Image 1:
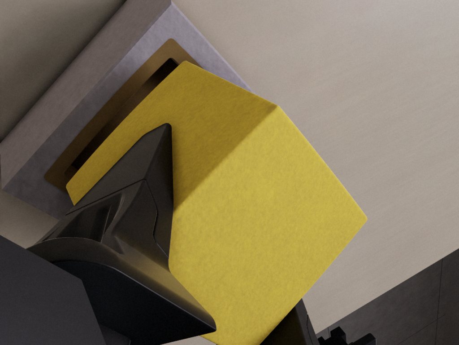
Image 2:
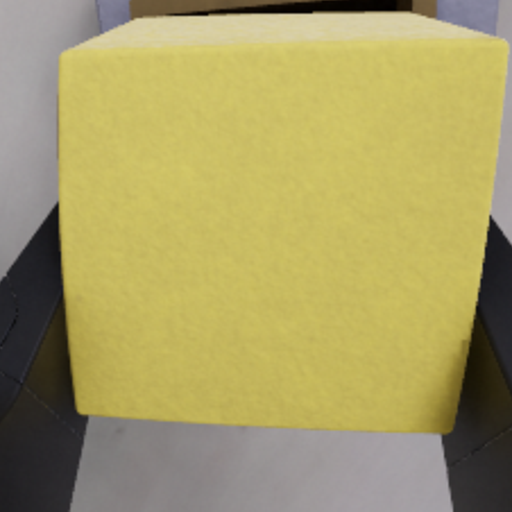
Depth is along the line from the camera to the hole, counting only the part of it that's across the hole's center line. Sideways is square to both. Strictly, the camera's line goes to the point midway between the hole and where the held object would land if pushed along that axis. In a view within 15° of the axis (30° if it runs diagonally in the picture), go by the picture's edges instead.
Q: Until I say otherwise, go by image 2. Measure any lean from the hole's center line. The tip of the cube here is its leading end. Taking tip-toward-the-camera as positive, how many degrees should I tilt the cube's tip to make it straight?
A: 5 degrees

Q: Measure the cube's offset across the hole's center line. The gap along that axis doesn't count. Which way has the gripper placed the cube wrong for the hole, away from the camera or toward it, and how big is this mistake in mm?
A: Toward the camera, 0.9 mm.

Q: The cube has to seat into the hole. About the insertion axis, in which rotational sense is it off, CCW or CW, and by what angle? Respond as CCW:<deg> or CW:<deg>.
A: CW:3

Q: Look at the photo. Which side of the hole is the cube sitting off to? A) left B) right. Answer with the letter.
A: A

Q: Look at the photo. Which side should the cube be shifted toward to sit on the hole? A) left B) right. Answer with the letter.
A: B
